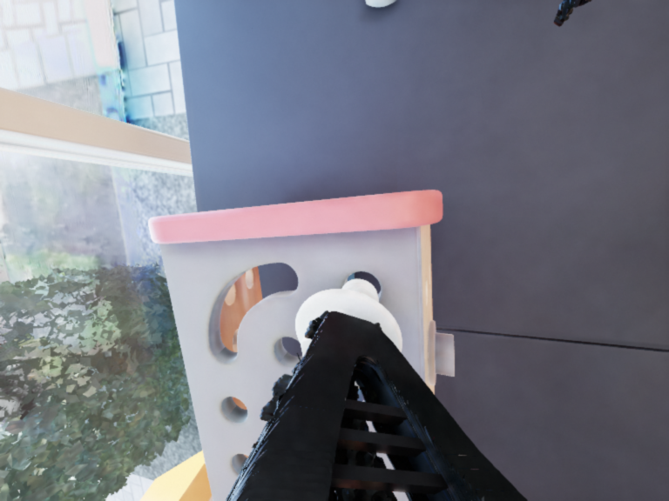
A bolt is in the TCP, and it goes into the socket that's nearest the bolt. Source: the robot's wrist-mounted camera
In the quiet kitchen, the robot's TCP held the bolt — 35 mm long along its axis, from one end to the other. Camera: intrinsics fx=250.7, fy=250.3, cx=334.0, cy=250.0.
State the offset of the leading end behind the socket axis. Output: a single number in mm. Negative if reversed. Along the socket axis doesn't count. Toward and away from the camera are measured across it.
-0.2

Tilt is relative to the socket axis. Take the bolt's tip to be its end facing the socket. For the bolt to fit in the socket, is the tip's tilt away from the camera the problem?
No

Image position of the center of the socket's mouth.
(361, 290)

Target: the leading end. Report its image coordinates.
(360, 291)

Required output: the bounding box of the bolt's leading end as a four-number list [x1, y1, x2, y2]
[344, 277, 377, 306]

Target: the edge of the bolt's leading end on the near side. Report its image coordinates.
(366, 278)

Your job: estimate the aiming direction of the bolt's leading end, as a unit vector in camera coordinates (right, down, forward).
[0.28, -0.41, 0.87]

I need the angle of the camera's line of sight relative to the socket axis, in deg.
21 degrees

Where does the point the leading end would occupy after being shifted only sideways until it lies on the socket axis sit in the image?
(360, 292)

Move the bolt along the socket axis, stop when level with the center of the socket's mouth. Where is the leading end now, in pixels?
(361, 289)

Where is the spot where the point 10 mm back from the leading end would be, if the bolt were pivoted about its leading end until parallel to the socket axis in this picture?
(356, 301)
